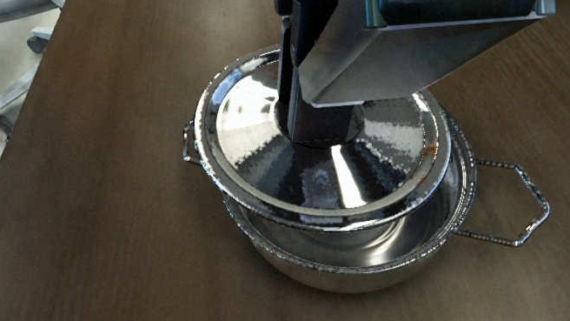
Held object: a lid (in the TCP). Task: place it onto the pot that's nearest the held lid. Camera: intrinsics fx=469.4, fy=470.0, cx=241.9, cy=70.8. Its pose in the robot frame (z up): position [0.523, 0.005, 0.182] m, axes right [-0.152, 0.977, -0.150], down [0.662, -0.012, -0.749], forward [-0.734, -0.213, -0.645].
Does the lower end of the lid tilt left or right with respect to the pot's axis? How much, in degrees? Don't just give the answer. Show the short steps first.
Lower end at (317, 121)
10 mm back along its center line: (319, 103)
If it were straight, that would be at (316, 103)
The difference has a component of 3.1 px right
At about 2.64 px/mm, that's 3.1 / 2.64 = 1.2 mm
Its rear end leans asin(1.2 / 10) = 7° that way, so its lower end points left
Answer: Left, 7°
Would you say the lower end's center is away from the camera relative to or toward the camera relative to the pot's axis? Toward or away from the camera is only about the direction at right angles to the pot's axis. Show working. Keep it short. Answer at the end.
Lower end at (317, 121), pot at (339, 151)
Gap along the axis ≈ 11.2 mm
Pushed straight on, it lands at (319, 139)
Its miss has a component of 12.1 px away from the camera
Scale that way ≈ 1.92 px/mm
Offset = 12.1 / 1.92 = 6.3 mm
Answer: Away
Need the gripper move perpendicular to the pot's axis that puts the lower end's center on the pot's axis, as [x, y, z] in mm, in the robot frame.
[5.9, 8.1, 0.0]
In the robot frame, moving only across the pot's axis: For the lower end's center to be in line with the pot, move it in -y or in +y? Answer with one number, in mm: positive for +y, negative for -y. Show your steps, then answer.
Move right ≈ 7.8 mm, along [-0.05, 1.00, 0.00]
Move away from the camera ≈ -6.3 mm, along [-1.00, -0.05, 0.00]
y: 7.8 × 1.0 + -6.3 × -0.05 = 8.1 mm
Answer: +8.1
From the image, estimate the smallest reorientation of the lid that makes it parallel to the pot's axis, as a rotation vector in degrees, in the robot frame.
[7, 1, 0]
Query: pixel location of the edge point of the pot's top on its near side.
(347, 274)
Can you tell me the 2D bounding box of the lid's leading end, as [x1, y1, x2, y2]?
[192, 45, 449, 234]
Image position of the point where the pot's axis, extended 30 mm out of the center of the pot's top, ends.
(337, 97)
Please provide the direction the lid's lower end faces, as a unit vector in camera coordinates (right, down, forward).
[0.03, 0.76, 0.65]
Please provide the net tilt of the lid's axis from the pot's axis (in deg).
7°
